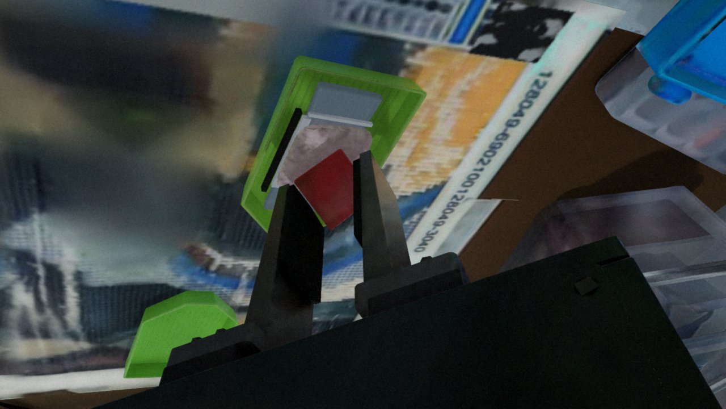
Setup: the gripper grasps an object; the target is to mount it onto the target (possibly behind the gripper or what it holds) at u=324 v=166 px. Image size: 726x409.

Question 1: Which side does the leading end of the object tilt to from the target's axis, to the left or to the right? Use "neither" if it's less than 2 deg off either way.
right
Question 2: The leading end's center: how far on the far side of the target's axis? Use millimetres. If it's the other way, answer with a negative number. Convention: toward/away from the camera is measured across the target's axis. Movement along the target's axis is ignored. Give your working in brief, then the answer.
Leading end at x=335, y=189, target at x=324, y=166
Gap along the axis ≈ 11.4 mm
Pushed straight on, it lands at x=330, y=166
Its miss has a component of 1.1 px further from the camera
Scale that way ≈ 1.68 px/mm
Offset = 1.1 / 1.68 = 0.7 mm
Final answer: +0.7
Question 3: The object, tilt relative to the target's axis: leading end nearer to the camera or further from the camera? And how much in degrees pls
further, 33 deg
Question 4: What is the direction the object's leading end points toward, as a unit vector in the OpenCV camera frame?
[0.10, -0.40, 0.91]
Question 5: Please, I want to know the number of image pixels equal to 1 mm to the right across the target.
2.6
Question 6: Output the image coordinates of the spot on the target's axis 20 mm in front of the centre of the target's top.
x=334, y=207
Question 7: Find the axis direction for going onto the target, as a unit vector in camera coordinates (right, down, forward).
[-0.22, -0.79, 0.58]
